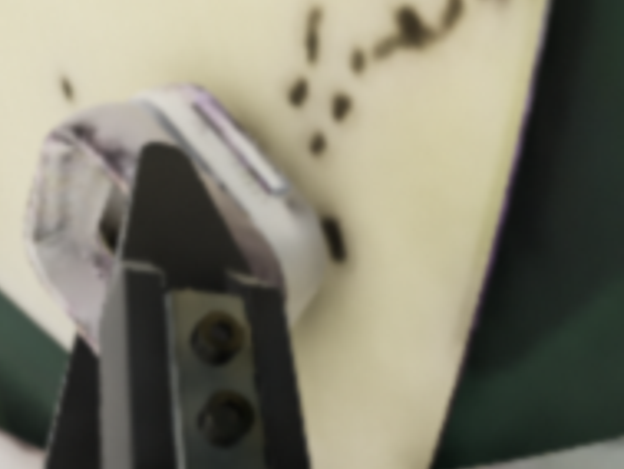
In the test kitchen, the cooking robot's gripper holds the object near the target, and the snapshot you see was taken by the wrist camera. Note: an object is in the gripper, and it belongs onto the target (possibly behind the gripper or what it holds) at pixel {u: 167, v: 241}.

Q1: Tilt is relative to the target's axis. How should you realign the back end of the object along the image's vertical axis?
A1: Tilt it up

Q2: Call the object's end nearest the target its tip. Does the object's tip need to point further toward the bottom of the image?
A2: Yes

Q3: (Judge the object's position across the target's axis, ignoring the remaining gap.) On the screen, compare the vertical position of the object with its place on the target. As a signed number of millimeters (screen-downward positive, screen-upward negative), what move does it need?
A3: -1.7 mm

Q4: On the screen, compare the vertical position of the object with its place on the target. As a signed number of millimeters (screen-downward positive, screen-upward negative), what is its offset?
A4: +1.7 mm

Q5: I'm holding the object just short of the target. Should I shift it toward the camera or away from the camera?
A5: I should shift it away from the camera.
